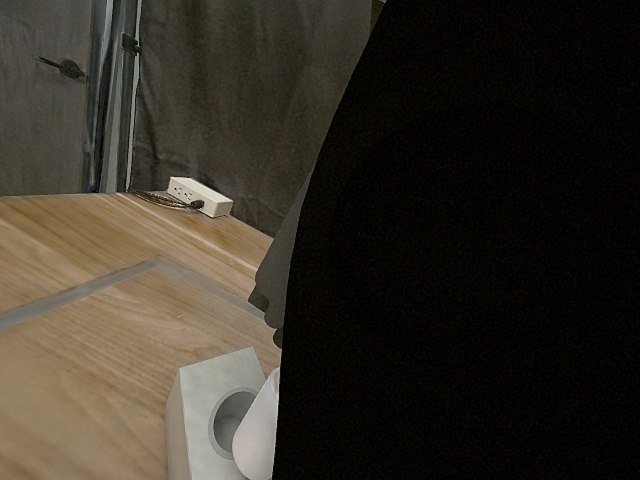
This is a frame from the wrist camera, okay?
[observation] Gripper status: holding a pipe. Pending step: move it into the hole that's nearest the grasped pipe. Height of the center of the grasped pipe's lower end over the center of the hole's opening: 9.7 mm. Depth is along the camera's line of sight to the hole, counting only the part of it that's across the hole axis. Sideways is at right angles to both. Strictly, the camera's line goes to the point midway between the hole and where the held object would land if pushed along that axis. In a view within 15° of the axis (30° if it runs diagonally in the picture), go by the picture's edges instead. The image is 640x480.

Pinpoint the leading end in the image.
[256, 448]
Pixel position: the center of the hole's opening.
[240, 418]
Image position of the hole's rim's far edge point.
[256, 396]
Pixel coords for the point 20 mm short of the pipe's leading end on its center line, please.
[273, 420]
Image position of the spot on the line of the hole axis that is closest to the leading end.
[244, 411]
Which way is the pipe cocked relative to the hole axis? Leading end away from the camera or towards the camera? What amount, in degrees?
Towards, 22°
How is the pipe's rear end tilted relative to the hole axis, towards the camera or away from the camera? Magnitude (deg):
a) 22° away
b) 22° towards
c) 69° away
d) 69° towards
a
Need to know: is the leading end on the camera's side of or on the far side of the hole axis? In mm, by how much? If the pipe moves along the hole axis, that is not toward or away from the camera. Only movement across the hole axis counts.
Camera's side, 10.4 mm
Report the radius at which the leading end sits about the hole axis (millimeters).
21.9 mm
